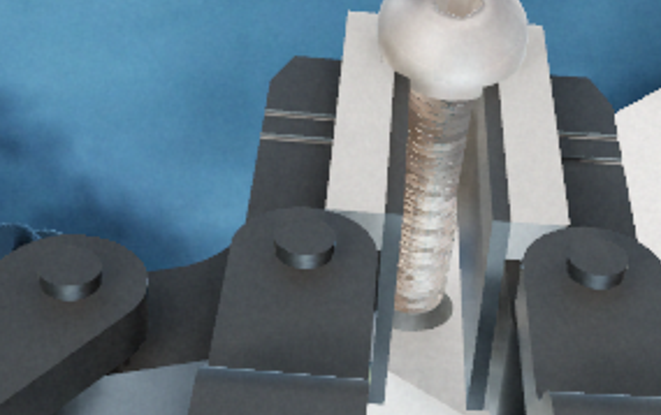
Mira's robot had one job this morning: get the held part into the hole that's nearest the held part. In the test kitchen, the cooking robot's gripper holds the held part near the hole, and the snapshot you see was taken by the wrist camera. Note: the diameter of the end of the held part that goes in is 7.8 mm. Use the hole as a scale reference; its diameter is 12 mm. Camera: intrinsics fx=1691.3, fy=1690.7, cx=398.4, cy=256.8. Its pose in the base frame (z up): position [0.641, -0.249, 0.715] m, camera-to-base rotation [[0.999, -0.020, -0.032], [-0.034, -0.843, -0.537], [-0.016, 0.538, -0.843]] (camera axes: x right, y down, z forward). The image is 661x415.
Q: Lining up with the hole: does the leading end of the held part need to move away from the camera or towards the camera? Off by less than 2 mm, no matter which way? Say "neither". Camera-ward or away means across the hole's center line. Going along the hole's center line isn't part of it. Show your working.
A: Leading end at [412, 291], hole at [405, 302]
Gap along the axis ≈ 2.0 mm
Pushed straight in, it lands at [410, 304]
Its miss has a component of 1.3 px towards the camera
Scale that way ≈ 4.55 px/mm
Offset = 1.3 / 4.55 = 0.3 mm
Final answer: neither
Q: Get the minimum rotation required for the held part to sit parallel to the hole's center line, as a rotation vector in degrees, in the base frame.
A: [-25, 4, -2]
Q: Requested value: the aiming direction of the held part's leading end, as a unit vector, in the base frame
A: [-0.11, -0.90, -0.43]
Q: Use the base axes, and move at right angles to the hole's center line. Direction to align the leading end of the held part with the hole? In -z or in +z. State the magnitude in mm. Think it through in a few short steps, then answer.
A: Move right ≈ -0.7 mm, along [0.99, -0.15, 0.07]
Move away from the camera ≈ 0.3 mm, along [0.07, -0.01, -1.00]
z: -0.7 × 0.07 + 0.3 × -1.0 = -0.3 mm
Final answer: 0.3 mm -z
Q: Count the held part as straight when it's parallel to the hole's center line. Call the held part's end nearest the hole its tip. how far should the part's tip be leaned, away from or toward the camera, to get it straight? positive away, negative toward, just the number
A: -25°
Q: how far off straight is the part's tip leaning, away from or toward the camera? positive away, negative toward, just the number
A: +25°
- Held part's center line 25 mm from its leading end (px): [430, 174]
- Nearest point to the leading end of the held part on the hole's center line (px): [407, 289]
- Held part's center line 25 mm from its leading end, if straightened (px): [439, 110]
